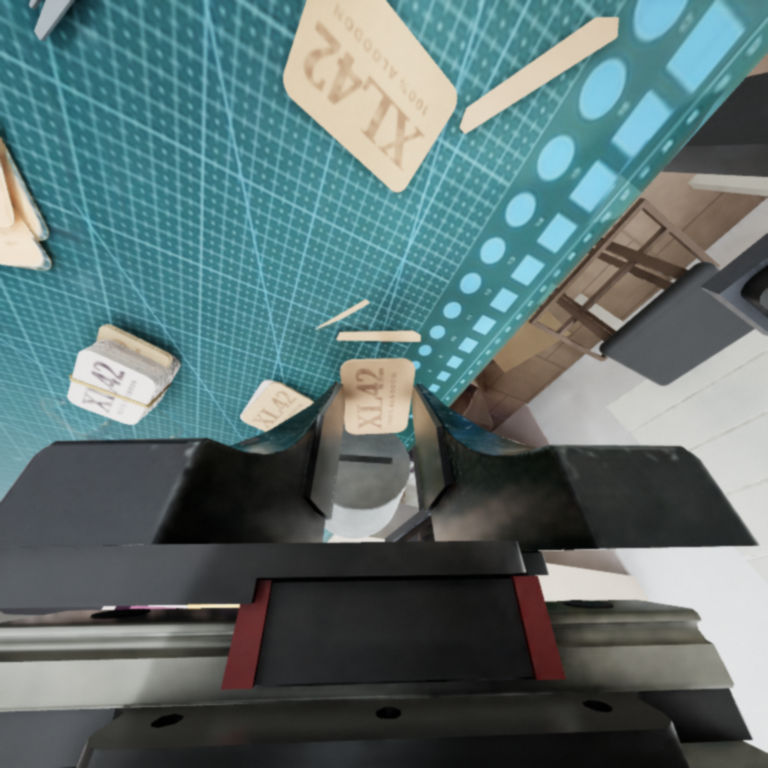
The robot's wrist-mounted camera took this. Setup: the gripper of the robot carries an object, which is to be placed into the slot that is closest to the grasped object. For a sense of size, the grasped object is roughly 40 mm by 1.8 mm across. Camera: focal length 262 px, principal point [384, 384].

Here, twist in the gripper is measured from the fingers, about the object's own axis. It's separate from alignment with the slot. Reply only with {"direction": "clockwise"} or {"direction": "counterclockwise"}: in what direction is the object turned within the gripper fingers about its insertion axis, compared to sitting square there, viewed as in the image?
{"direction": "counterclockwise"}

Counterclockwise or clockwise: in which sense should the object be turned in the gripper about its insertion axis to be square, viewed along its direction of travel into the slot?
Clockwise

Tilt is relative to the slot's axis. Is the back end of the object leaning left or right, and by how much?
Left, 7°

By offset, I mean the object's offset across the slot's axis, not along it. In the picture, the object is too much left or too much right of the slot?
Too much right

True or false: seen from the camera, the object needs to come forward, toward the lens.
True

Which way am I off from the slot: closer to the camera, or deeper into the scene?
Deeper into the scene.

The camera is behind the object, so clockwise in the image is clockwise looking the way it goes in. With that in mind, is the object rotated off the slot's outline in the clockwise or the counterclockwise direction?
It's rotated off in the counterclockwise direction.
